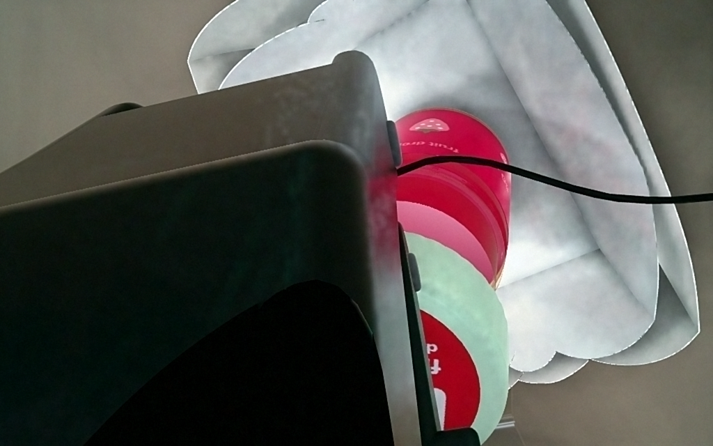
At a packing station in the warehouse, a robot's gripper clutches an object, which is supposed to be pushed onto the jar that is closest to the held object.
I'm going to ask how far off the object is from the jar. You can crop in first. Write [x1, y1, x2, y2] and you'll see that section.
[180, 76, 550, 446]
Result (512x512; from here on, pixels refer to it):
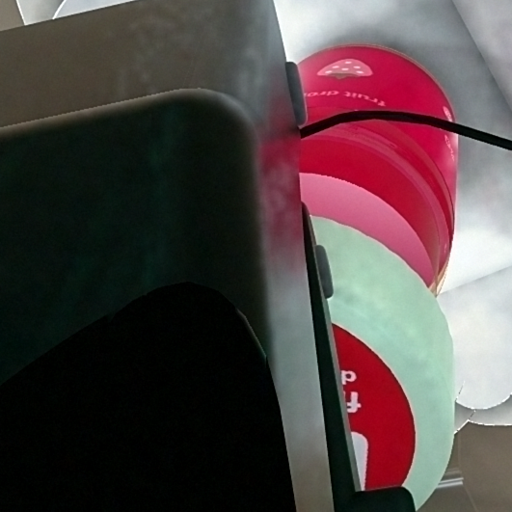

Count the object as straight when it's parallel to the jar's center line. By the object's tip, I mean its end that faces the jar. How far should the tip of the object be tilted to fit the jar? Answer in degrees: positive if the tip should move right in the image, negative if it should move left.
+1.8°

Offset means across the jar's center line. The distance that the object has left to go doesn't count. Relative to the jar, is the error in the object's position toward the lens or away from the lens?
Away from the lens

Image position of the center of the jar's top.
(306,289)

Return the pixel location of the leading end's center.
(287,355)

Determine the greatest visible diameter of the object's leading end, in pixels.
328 px

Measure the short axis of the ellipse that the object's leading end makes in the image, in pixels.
261 px

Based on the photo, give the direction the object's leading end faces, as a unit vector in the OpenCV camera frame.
[0.22, -0.43, 0.87]

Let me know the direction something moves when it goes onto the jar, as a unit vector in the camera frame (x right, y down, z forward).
[0.25, -0.42, 0.87]

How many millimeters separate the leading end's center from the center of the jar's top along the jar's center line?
17.4 mm

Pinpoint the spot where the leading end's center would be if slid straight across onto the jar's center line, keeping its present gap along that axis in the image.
(287,342)

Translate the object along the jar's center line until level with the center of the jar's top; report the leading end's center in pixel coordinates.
(305,301)
